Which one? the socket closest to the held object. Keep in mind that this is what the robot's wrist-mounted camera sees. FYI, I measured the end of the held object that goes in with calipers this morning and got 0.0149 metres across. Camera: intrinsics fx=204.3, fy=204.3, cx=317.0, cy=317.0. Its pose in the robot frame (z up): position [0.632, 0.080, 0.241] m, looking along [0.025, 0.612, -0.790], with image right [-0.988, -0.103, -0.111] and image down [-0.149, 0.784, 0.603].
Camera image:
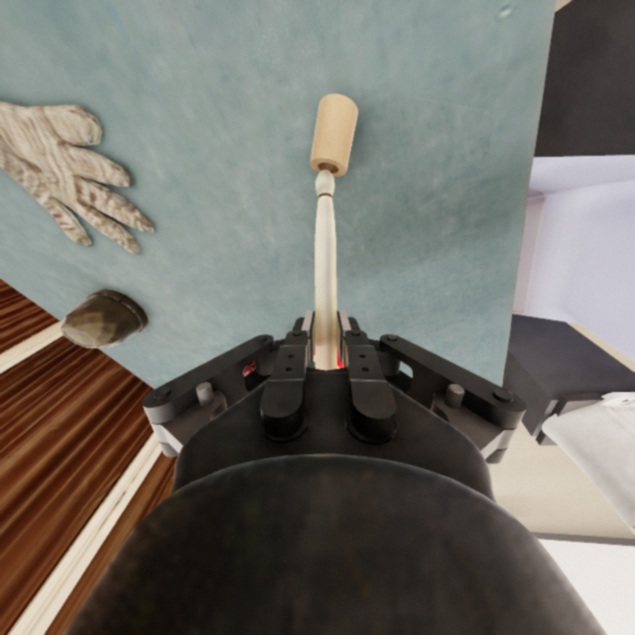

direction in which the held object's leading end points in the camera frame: [0.00, -1.00, 0.08]
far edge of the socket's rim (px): x=327, y=172
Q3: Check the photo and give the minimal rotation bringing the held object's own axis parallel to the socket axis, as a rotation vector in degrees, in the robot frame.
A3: [-18, 6, -10]
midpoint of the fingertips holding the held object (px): x=326, y=326
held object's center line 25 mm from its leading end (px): x=325, y=201
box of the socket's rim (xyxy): [317, 162, 338, 173]
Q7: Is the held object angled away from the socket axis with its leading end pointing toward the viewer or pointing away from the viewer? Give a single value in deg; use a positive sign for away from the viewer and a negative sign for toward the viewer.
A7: 19.1
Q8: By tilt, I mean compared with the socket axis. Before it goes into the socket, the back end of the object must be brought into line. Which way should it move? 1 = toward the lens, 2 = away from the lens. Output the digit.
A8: 2
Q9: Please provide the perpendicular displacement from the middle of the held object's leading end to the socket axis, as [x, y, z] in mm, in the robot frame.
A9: [-2.2, -1.1, 2.7]
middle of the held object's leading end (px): x=325, y=171
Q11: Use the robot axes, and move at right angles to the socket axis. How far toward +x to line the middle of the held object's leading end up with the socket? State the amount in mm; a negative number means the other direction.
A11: -2.2
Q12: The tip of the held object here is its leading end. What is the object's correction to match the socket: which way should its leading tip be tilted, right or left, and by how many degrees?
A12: Right, 9.8 degrees
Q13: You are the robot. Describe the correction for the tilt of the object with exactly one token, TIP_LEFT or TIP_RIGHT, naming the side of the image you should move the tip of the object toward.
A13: TIP_RIGHT
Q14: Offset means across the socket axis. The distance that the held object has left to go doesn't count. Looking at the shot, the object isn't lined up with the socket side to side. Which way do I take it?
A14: Right
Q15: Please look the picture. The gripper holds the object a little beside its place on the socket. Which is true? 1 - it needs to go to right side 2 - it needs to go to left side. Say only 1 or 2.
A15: 1
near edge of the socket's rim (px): x=329, y=163
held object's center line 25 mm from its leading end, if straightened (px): x=319, y=206
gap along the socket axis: 1.6 mm
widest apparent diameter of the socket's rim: 21 px
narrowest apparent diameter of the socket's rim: 10 px
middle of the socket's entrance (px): x=328, y=168
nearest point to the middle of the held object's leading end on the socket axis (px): x=327, y=170
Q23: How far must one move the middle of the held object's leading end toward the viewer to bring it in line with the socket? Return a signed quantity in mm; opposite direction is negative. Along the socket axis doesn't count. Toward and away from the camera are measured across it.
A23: 3.1
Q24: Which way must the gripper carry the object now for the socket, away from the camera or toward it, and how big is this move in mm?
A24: Toward the camera, 3.1 mm.
